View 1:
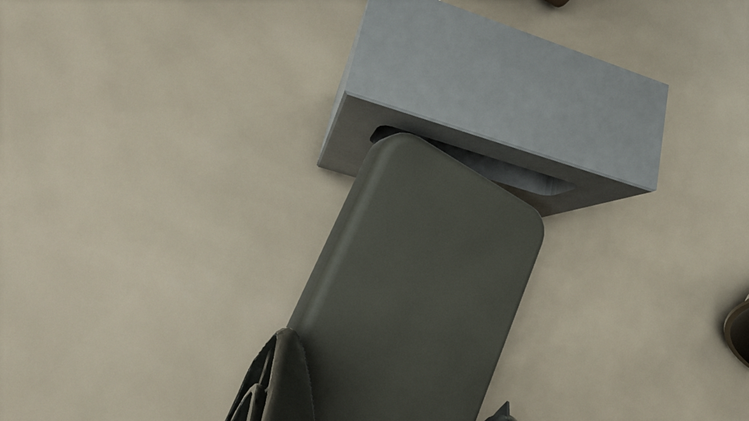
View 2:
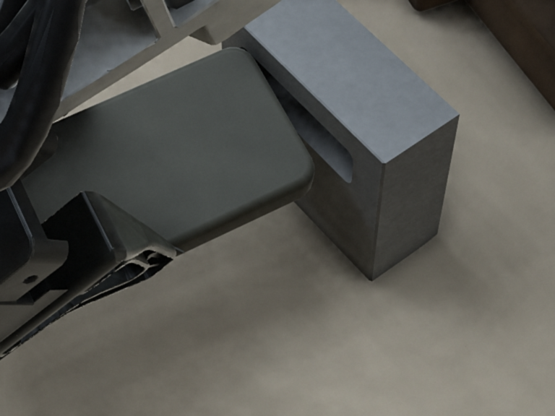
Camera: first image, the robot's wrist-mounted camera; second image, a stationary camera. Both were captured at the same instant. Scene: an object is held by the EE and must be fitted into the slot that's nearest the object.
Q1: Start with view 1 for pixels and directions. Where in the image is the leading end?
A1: (468, 173)
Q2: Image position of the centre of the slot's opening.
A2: (472, 163)
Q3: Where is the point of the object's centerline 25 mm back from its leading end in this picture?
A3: (433, 258)
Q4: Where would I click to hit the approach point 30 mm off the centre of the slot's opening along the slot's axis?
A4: (451, 270)
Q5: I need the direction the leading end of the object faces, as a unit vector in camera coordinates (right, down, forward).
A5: [0.41, -0.90, 0.18]
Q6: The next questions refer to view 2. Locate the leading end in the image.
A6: (282, 113)
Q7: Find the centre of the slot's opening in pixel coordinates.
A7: (294, 114)
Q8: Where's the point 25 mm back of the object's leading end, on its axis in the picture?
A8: (212, 145)
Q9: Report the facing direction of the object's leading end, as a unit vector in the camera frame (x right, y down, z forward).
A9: [0.88, -0.41, 0.22]
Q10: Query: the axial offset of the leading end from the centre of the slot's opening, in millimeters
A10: 3.9
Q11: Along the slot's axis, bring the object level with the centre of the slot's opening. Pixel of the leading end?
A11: (291, 107)
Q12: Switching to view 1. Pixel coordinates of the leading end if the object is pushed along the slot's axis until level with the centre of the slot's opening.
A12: (471, 160)
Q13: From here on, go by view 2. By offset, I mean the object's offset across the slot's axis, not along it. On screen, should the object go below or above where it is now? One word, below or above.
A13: below
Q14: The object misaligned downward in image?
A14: No
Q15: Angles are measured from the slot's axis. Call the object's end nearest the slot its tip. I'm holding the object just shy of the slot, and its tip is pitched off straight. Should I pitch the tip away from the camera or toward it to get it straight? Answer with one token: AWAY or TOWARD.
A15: AWAY
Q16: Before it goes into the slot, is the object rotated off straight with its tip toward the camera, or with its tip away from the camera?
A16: It's rotated with its tip toward the camera.
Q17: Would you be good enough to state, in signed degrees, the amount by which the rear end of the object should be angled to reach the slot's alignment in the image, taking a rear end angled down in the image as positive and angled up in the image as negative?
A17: +7°
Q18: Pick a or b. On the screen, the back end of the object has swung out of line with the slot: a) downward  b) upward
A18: b
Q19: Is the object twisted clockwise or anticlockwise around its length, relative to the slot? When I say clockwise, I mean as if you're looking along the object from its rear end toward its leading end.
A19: Clockwise
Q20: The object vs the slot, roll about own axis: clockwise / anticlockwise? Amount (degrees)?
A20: 11° clockwise
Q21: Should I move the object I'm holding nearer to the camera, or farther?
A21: I should move it farther.
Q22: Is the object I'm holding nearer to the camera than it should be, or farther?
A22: It's nearer than it should be.
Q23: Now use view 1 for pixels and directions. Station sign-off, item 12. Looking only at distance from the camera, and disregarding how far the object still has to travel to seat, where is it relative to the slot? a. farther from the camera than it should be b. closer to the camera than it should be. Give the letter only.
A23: b
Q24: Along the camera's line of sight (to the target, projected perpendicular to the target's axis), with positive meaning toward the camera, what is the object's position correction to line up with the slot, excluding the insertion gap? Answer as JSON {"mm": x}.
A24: {"mm": -2.4}
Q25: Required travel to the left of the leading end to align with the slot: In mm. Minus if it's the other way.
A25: -0.5
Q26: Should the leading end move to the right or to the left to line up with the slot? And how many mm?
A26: 0.5 mm right
